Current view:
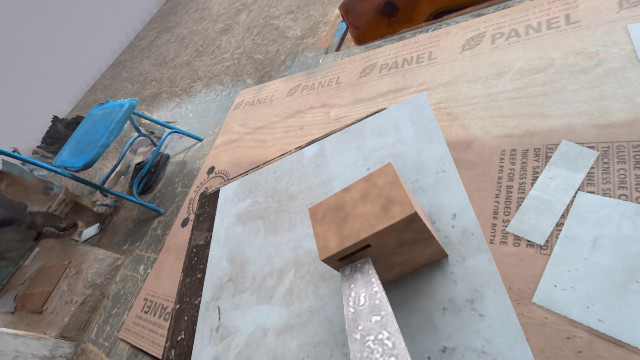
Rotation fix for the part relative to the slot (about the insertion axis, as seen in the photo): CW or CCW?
CCW
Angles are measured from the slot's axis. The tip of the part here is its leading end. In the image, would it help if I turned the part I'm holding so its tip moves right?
No
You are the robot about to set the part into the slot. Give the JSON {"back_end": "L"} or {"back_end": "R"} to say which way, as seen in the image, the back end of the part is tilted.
{"back_end": "L"}
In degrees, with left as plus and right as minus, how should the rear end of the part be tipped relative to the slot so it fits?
-2°
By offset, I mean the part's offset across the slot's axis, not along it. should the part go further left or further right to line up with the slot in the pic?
further right
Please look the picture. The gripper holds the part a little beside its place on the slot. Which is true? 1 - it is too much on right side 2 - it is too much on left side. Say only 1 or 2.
2
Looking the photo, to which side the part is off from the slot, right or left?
Left
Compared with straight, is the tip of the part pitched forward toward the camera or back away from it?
The tip is pitched back away from the camera.
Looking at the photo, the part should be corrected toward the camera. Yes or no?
Yes
